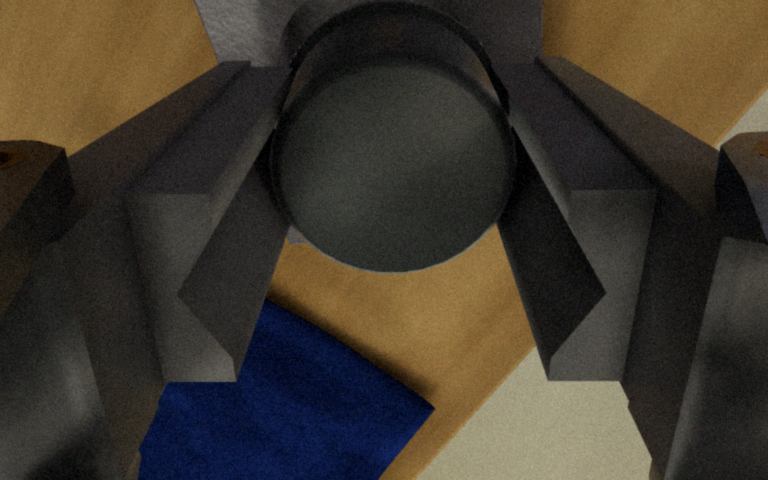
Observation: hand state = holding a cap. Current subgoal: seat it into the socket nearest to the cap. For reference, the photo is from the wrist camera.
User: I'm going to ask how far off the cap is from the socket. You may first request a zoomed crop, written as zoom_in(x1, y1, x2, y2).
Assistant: zoom_in(230, 0, 610, 380)
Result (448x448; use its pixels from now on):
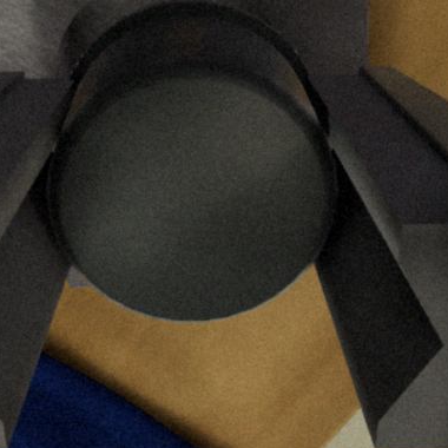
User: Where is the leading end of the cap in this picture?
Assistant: (189, 133)
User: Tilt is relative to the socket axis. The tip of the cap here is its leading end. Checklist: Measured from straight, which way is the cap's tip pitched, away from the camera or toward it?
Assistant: The tip is pitched 10° away from the camera.
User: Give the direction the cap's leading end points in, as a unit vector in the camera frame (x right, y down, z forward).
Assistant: [0.00, -0.52, 0.85]
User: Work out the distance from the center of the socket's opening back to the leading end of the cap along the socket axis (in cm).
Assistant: 1.58 cm
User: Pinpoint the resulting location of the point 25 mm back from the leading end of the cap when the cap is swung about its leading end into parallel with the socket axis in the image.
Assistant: (182, 237)
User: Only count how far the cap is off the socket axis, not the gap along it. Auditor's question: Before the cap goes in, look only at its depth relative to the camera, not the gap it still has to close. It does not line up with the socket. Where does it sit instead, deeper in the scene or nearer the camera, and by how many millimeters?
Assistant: Nearer the camera, 2.2 mm
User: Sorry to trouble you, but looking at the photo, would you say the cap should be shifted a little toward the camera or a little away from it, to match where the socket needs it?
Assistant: away
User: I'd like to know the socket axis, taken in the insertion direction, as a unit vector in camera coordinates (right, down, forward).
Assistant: [0.04, -0.66, 0.75]
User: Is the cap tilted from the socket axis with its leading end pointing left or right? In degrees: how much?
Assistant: Left, 2°
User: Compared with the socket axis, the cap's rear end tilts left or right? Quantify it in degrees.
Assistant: Right, 2°
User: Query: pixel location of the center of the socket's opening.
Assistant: (171, 94)
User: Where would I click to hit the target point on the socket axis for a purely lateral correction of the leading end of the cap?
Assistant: (165, 144)
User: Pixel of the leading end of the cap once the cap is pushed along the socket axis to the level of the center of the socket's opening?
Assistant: (193, 84)
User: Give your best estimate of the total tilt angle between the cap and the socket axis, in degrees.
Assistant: 10°
